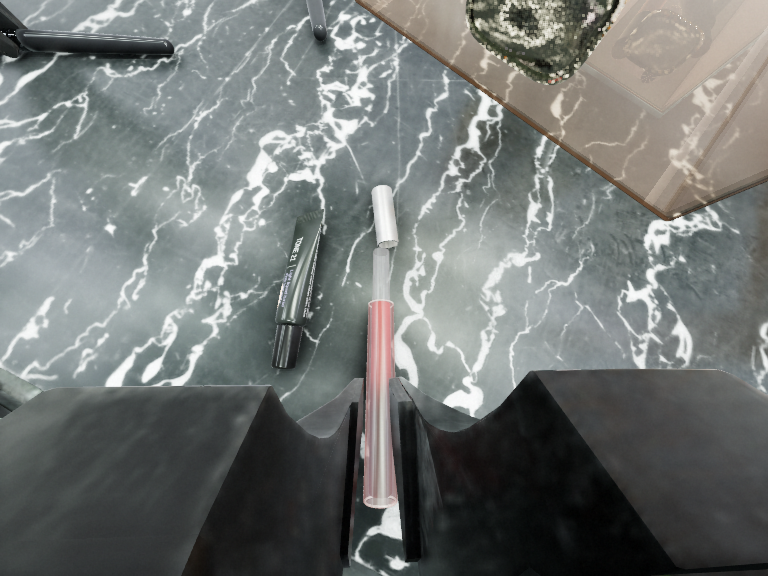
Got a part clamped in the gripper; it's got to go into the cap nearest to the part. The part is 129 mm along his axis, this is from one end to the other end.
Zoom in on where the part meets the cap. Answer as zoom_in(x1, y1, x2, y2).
zoom_in(340, 220, 440, 320)
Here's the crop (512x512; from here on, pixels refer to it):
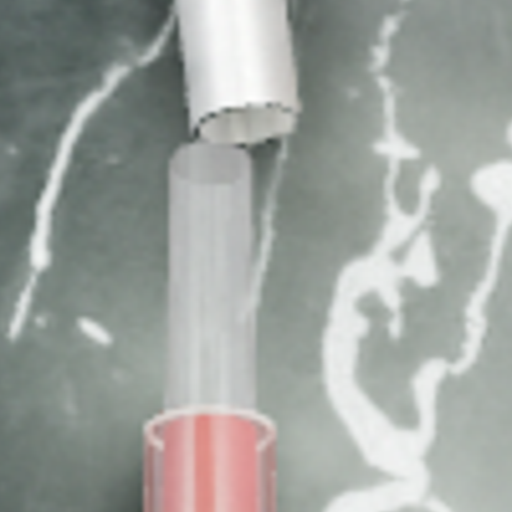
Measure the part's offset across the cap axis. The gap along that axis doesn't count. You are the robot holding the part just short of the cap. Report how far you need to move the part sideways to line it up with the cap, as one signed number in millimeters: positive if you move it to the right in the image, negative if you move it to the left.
+5.0 mm
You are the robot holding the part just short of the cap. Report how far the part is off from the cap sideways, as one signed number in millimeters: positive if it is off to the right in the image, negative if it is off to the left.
-5.0 mm
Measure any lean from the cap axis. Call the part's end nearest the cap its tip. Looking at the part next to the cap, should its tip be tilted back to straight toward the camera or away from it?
Its tip should be tilted back toward the camera.
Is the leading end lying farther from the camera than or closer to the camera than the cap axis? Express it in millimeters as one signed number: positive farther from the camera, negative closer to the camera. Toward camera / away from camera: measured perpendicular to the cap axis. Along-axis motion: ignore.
1.4
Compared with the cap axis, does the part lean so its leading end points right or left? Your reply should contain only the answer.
right
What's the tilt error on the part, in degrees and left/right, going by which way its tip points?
5° right
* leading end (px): (211, 163)
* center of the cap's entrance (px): (246, 126)
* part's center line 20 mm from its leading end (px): (210, 302)
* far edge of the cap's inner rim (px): (247, 143)
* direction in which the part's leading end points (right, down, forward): [0.00, -0.90, 0.43]
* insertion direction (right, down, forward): [-0.11, -0.97, 0.21]
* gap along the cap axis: 4.0 mm
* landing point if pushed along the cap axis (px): (207, 134)
